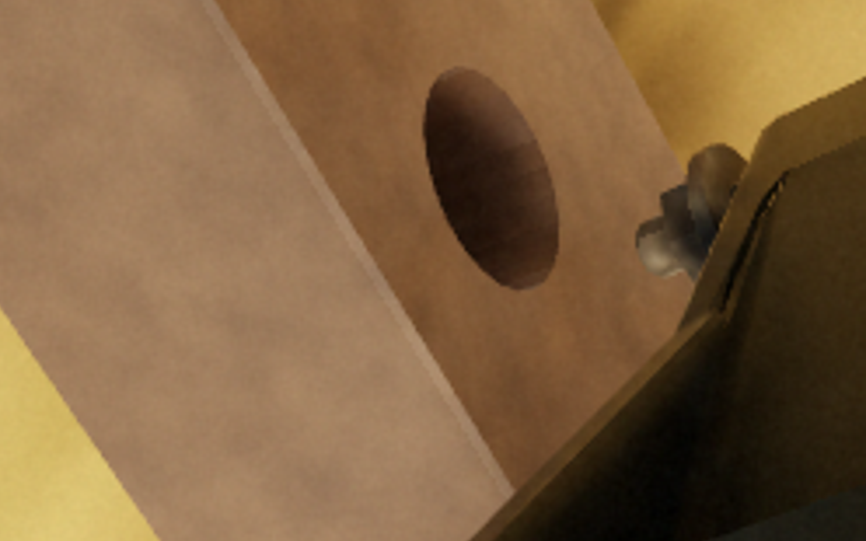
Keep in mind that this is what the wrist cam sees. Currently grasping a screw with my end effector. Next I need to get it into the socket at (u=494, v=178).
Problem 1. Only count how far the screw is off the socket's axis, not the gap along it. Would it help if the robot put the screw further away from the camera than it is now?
No

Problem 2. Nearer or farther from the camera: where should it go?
nearer

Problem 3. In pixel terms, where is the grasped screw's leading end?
(648, 251)

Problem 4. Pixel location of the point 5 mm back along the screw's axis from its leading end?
(709, 227)

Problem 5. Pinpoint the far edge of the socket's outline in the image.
(546, 162)

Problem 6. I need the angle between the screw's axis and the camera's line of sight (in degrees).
63

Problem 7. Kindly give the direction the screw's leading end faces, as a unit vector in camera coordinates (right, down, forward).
[-0.86, 0.36, 0.36]

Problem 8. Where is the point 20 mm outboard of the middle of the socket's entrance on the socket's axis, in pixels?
(753, 80)

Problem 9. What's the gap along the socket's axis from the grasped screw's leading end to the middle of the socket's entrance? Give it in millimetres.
6 mm

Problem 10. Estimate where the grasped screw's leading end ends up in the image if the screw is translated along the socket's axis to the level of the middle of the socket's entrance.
(574, 278)

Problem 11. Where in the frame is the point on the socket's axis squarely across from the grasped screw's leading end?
(570, 149)

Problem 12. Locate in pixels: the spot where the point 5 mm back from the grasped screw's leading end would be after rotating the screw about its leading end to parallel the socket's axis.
(711, 229)
